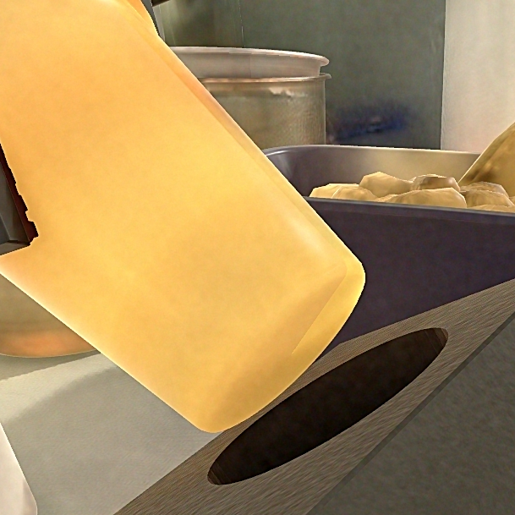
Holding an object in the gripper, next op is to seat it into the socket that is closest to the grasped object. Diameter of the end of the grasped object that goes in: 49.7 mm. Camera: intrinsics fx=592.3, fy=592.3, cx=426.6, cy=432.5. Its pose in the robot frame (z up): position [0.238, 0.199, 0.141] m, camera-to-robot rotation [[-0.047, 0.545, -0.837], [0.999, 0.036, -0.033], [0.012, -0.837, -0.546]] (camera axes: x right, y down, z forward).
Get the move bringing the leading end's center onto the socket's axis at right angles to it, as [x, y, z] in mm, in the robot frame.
[2.3, 2.1, 1.6]

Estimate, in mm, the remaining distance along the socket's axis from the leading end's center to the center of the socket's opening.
11 mm

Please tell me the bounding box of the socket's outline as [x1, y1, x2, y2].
[207, 327, 448, 484]

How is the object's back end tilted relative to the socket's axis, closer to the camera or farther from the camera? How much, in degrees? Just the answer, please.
farther, 20.4 degrees

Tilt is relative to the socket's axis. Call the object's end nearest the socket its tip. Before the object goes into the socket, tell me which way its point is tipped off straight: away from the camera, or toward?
Toward

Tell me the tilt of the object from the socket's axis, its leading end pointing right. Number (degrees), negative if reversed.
13.8

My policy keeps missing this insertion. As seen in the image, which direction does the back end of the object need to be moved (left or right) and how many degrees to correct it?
Right, 13.8 degrees

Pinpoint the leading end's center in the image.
(291, 354)

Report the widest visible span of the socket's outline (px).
281 px

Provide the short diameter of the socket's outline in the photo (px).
59 px

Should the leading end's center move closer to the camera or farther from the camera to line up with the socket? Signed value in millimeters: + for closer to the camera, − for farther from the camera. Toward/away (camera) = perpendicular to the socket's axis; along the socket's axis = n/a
3

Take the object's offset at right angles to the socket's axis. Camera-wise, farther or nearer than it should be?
Farther

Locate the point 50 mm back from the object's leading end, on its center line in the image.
(108, 183)

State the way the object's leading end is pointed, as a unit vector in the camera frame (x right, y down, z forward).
[0.73, 0.69, 0.01]

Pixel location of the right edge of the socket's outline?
(441, 327)

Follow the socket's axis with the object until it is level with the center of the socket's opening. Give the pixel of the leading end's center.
(320, 399)

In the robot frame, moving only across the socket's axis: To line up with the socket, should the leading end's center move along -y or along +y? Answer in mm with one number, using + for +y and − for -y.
2

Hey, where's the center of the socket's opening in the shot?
(327, 399)
